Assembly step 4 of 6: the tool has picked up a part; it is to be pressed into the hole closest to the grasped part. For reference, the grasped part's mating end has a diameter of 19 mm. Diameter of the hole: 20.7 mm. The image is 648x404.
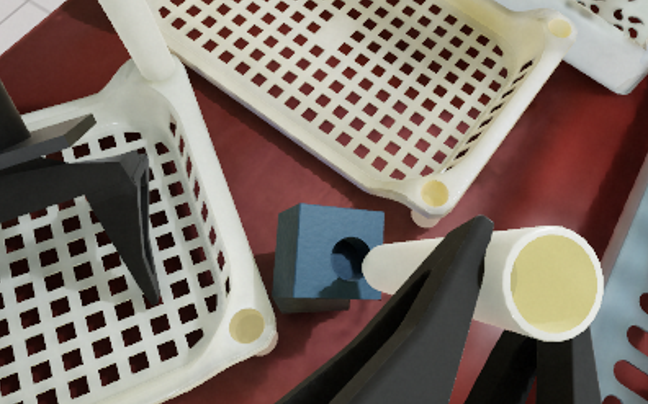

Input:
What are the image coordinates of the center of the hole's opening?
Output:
(351, 258)
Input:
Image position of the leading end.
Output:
(378, 267)
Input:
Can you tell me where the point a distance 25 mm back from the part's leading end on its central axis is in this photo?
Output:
(392, 268)
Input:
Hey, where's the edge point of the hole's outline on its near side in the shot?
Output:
(330, 260)
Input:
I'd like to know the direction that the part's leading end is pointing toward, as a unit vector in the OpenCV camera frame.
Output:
[-0.26, 0.12, 0.96]
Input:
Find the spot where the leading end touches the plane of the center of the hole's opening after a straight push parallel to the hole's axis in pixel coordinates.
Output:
(357, 268)
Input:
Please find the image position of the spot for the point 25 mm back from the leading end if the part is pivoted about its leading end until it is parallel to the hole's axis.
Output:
(404, 265)
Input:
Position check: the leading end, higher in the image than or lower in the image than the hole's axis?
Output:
Lower
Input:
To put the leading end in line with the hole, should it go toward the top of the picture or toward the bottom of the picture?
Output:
Up
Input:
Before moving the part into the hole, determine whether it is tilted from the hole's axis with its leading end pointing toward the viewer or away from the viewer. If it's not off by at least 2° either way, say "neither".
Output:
Away
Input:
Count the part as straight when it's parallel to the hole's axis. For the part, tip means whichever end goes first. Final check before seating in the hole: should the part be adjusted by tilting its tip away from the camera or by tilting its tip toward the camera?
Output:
It should be adjusted by tilting its tip 12° toward the camera.
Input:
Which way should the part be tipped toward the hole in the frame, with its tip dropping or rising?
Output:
dropping
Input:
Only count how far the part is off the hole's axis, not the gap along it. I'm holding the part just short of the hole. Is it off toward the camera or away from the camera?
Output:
It's off away from the camera.
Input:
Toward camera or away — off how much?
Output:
2.6 mm away from the camera.
